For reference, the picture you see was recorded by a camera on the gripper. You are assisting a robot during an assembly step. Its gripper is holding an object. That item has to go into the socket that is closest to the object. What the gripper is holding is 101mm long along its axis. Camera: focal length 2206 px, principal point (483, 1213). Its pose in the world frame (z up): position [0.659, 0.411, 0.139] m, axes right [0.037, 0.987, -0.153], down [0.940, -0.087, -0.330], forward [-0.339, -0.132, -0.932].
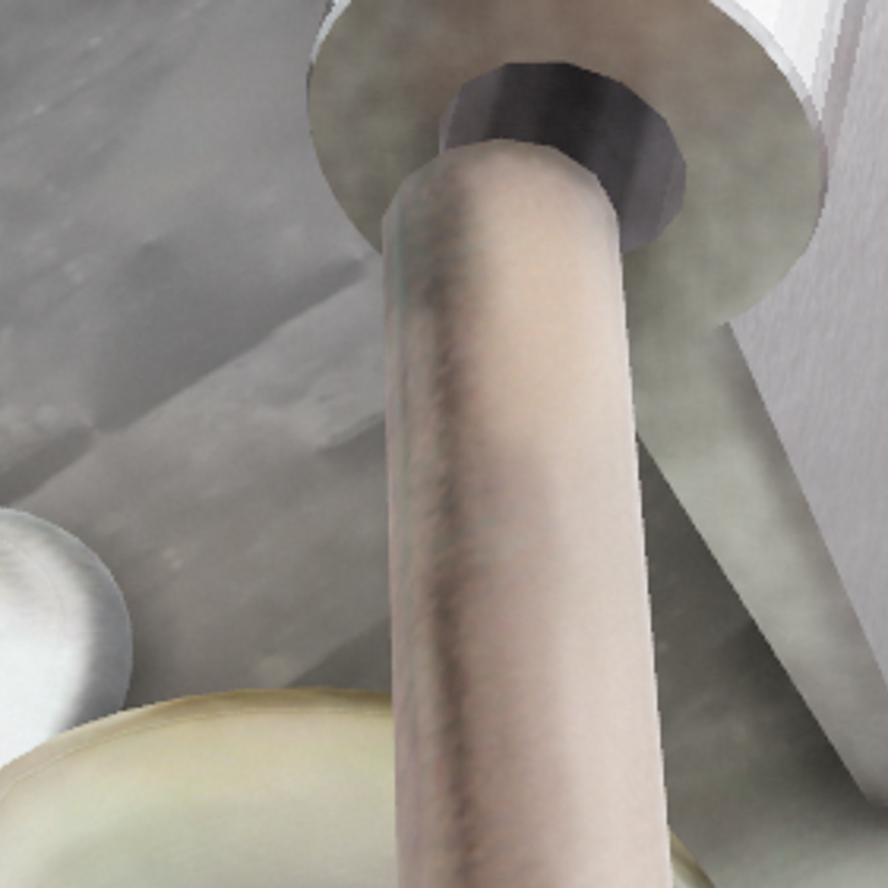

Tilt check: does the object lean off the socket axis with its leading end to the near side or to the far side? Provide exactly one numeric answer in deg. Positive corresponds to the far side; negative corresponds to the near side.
9
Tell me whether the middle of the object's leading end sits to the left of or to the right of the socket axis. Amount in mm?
2.0 mm left
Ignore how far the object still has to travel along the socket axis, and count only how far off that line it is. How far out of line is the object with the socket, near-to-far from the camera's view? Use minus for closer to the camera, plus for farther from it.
+0.7 mm
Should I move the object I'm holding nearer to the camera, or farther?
I should move it nearer.
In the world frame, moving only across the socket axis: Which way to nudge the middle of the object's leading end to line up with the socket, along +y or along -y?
+y
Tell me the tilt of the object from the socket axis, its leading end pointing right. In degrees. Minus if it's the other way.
-13
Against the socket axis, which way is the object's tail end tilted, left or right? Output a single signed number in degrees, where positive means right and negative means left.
13
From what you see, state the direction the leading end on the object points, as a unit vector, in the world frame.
[-1.00, -0.01, -0.07]
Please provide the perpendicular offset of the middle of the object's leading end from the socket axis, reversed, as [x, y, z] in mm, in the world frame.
[0.5, 2.0, 0.1]
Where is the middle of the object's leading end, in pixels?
(498, 239)
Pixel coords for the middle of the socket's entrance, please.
(561, 165)
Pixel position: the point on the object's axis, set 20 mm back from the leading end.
(517, 581)
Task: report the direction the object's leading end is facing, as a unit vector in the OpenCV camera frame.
[-0.04, -0.91, 0.40]
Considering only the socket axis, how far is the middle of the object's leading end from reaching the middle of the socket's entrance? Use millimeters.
4.4 mm
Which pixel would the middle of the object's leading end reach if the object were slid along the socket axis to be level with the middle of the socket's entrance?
(518, 163)
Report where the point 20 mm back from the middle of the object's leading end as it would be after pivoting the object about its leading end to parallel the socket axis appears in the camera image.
(402, 602)
